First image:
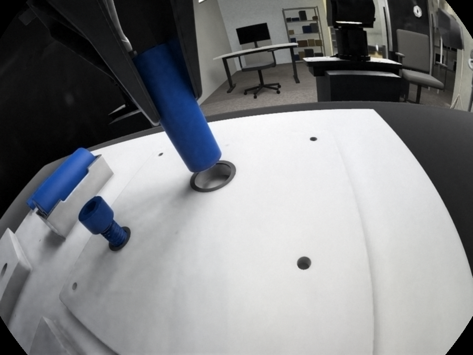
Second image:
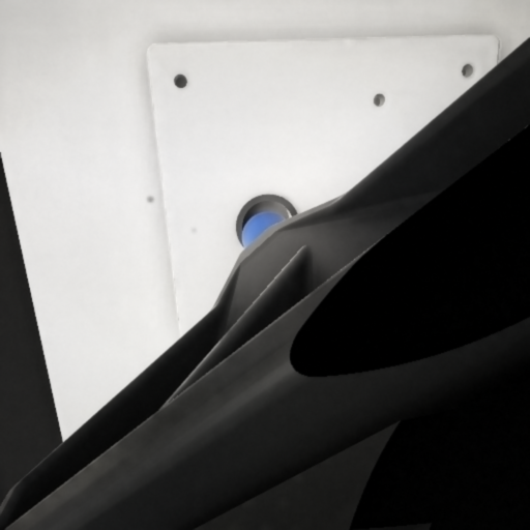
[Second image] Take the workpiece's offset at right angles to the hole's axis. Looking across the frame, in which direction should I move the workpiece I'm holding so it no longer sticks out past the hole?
To the right.
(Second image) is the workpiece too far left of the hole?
yes
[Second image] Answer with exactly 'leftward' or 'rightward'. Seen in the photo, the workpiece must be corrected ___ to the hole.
rightward
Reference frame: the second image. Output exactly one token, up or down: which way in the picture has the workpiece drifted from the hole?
down
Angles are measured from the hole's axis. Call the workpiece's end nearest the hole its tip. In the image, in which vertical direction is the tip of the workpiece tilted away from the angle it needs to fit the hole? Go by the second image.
Up
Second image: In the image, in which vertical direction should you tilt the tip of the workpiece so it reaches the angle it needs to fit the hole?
Down
